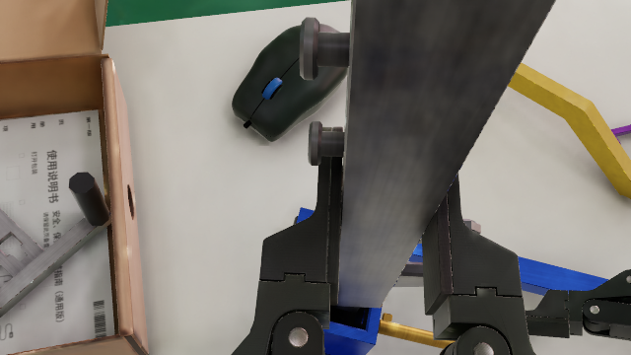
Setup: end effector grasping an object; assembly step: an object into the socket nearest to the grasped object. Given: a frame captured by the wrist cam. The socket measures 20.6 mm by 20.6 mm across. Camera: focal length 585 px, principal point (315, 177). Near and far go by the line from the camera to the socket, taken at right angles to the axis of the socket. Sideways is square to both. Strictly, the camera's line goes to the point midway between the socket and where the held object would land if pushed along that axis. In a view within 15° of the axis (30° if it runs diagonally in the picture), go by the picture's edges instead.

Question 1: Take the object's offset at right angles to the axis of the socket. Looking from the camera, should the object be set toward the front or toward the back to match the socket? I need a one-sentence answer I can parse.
It should be set toward the front.
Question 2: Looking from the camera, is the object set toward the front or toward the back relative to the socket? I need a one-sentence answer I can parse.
It is set toward the back.
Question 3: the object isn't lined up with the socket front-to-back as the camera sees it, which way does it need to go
forward, toward the camera
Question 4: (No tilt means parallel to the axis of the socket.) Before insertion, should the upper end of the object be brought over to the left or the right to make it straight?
right
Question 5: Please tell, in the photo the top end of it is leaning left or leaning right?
left
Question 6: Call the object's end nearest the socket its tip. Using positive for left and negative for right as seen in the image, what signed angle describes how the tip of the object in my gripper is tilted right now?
-3°
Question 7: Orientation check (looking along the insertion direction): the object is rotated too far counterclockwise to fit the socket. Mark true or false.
True
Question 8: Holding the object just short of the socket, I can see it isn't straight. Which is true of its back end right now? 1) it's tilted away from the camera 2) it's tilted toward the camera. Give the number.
2
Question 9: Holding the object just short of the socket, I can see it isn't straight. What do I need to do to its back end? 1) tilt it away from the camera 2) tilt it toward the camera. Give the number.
1
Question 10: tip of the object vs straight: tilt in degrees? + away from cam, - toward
+11°
